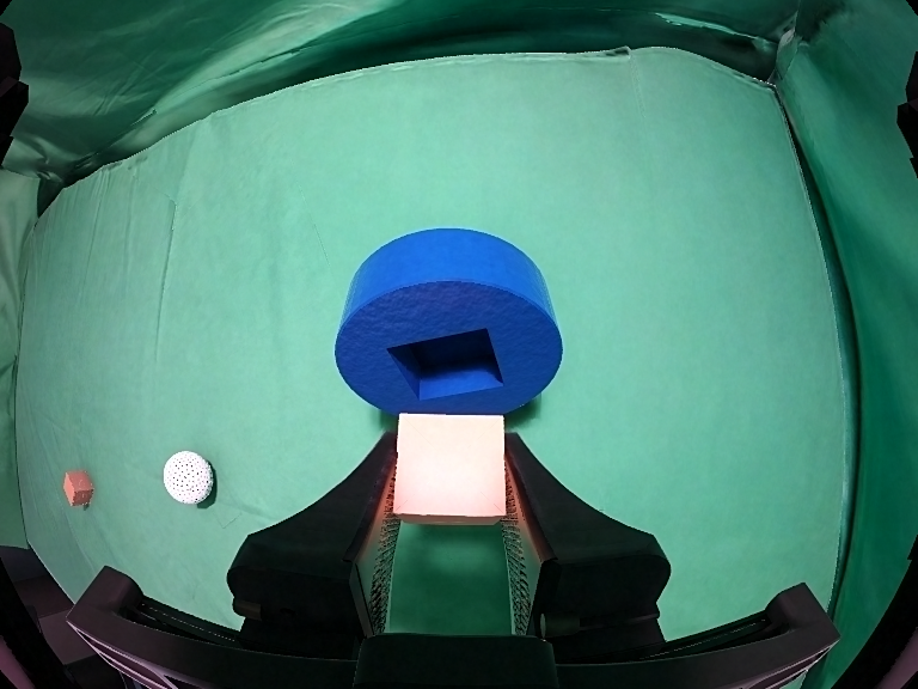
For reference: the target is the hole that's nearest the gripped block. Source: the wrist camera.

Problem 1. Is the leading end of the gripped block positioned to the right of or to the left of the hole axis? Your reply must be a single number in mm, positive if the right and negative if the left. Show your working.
Leading end at (451, 430), hole at (448, 368)
Gap along the axis ≈ 28.2 mm
Pushed straight in, it lands at (449, 363)
Its miss has a component of 1.0 px to the right
Scale that way ≈ 2.68 px/mm
Offset = 1.0 / 2.68 = 0.4 mm
Answer: 0.4
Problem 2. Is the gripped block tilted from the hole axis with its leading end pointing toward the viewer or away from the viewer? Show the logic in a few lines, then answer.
If it were straight, the gripped block would be seen about 62° from end-on
It's seen about 71° from end-on
Its rear end leans 71 - 62 = 9° away from the viewer, so its leading end points toward the viewer
Answer: toward
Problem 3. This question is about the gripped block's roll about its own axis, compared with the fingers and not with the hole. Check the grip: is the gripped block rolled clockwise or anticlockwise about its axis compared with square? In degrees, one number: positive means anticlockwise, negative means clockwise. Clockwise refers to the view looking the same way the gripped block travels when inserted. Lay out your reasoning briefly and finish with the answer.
Across its leading end, its midline runs from (404, 429) to (497, 431)
Square in the fingers, that would run from (404, 429) to (497, 431)
So it's rolled about 0°
Answer: 0
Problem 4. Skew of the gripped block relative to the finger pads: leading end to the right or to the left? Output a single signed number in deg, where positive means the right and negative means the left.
0
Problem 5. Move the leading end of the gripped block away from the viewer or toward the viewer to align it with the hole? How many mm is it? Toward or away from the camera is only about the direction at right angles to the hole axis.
away, 3.2 mm
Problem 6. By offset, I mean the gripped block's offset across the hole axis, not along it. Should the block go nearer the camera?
No
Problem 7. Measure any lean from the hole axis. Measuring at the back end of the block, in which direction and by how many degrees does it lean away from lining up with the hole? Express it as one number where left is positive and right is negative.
+2°
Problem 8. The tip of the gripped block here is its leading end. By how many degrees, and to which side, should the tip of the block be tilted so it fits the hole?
2° to the left
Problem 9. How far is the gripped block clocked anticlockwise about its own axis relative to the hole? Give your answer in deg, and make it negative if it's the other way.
-16
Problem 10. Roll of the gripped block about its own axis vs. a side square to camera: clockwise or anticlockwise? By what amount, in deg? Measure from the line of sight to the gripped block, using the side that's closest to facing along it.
0°
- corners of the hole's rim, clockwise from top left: (386, 348), (486, 328), (504, 385), (419, 400)
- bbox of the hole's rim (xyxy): [386, 328, 504, 400]
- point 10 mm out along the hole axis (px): (449, 390)
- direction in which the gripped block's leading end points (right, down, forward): [0.01, -0.85, 0.52]
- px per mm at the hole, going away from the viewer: 1.6
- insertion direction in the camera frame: [-0.03, -0.75, 0.66]
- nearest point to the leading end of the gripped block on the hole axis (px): (450, 435)
